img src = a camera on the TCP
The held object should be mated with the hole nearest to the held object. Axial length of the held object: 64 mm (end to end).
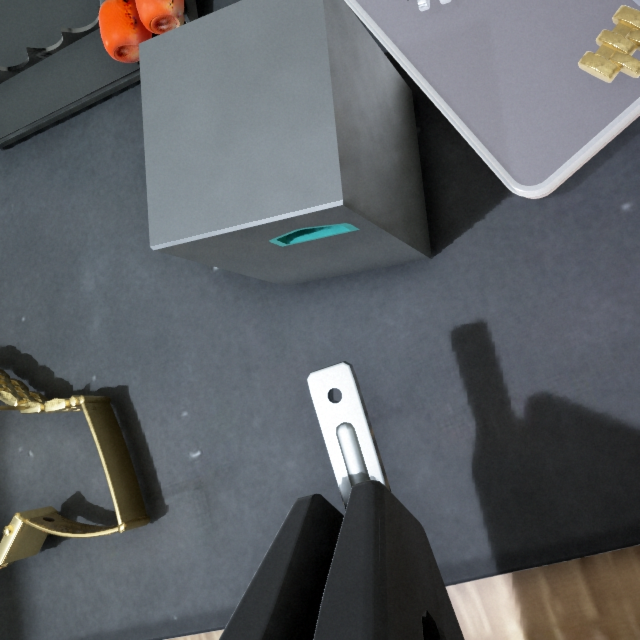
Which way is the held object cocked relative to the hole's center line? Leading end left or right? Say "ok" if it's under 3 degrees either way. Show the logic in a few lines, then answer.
Leading end at (327, 366)
10 mm back along its center line: (348, 435)
If it were straight, that would be at (334, 438)
The difference has a component of 14.3 px right
At about 7.23 px/mm, that's 14.3 / 7.23 = 2.0 mm
Its tail end leans asin(2.0 / 10) = 12° that way, so its leading end points left
=> left

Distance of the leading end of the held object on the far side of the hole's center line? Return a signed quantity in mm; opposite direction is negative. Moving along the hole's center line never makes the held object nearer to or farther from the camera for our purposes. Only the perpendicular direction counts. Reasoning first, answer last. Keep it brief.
Leading end at (327, 366), hole at (310, 233)
Gap along the axis ≈ 19.9 mm
Pushed straight in, it lands at (314, 229)
Its miss has a component of 3.5 px closer to the camera
Scale that way ≈ 1.88 px/mm
Offset = 3.5 / 1.88 = 1.9 mm
=> -1.9

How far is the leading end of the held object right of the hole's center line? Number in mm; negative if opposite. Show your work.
Leading end at (327, 366), hole at (310, 233)
Gap along the axis ≈ 19.9 mm
Pushed straight in, it lands at (314, 229)
Its miss has a component of 5.1 px right
Scale that way ≈ 6.83 px/mm
Offset = 5.1 / 6.83 = 0.7 mm
=> 0.7
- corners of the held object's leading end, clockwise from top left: (304, 374), (348, 359), (351, 359), (307, 373)
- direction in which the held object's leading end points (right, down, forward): [-0.29, -0.95, 0.16]
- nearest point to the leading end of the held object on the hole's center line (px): (322, 367)
